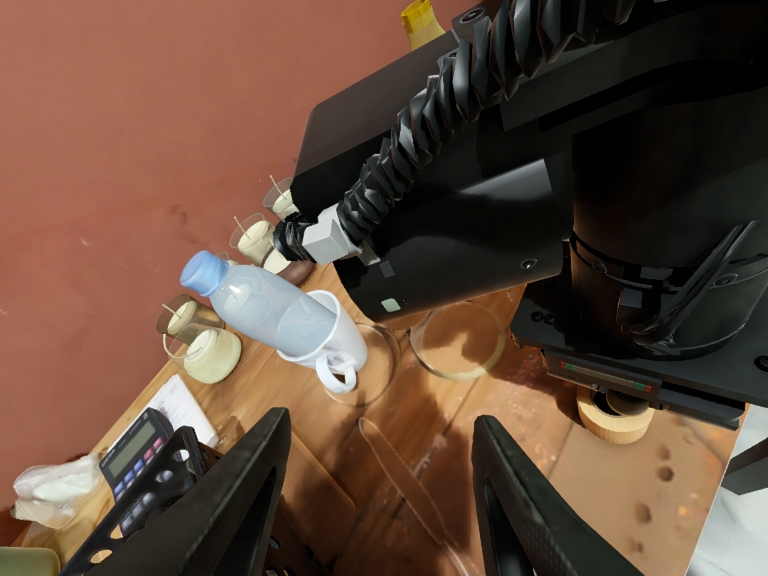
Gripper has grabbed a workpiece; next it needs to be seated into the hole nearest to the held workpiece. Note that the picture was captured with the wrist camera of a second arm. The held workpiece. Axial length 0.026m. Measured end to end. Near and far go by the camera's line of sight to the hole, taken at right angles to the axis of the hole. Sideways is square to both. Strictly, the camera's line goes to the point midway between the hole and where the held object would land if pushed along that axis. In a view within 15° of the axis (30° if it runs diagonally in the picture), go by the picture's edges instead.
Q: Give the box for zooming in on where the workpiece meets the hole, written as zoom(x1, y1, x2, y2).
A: zoom(550, 330, 680, 460)
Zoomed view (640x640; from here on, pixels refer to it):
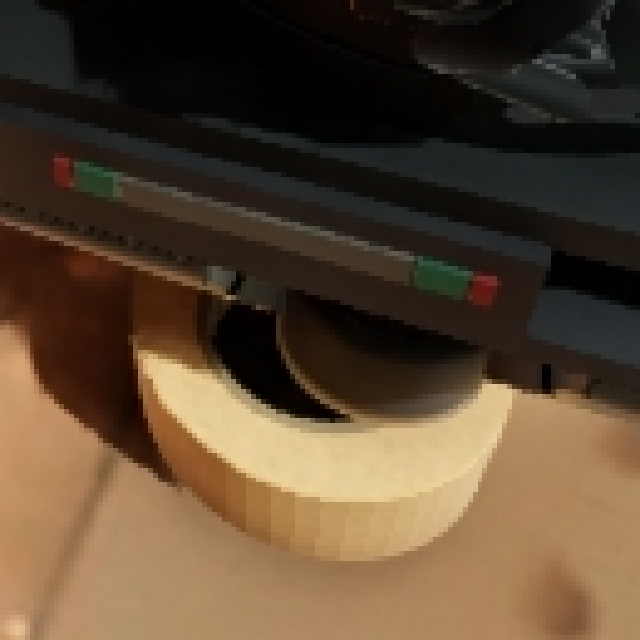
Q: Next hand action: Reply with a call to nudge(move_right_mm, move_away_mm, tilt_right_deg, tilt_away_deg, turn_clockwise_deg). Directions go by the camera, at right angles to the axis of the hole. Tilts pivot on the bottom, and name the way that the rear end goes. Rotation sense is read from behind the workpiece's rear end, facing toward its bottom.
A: nudge(-7.2, 0.1, -1, -8, 0)
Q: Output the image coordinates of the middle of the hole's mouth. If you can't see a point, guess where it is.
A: [310, 333]
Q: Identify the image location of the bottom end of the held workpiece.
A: [377, 346]
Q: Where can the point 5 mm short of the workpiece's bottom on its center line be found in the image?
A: [381, 330]
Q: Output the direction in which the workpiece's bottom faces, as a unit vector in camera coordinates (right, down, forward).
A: [0.40, 0.65, 0.65]
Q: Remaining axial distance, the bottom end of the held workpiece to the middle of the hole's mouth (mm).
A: 2.7 mm
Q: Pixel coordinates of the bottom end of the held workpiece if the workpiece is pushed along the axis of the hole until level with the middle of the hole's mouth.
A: [376, 351]
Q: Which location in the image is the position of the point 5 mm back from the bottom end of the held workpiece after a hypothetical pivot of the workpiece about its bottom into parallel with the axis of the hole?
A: [379, 335]
